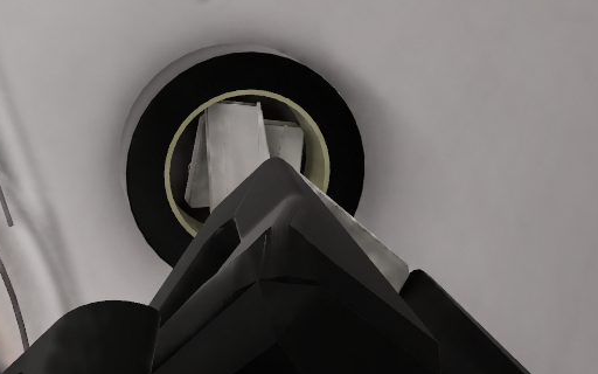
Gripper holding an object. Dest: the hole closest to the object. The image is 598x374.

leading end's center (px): (304, 260)
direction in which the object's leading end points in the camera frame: [-0.26, -0.19, 0.95]
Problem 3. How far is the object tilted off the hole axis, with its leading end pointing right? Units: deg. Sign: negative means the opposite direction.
-2
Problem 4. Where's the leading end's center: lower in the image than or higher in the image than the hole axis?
higher
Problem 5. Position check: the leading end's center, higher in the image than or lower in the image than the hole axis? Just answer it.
higher
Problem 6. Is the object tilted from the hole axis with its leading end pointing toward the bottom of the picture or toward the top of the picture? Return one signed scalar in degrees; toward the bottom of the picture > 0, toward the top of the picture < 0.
-3
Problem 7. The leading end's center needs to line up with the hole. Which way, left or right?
right
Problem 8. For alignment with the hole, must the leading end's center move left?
no
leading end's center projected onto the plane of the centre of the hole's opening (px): (207, 142)
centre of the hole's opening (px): (248, 172)
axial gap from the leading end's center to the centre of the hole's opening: 105.0 mm
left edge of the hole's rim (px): (168, 176)
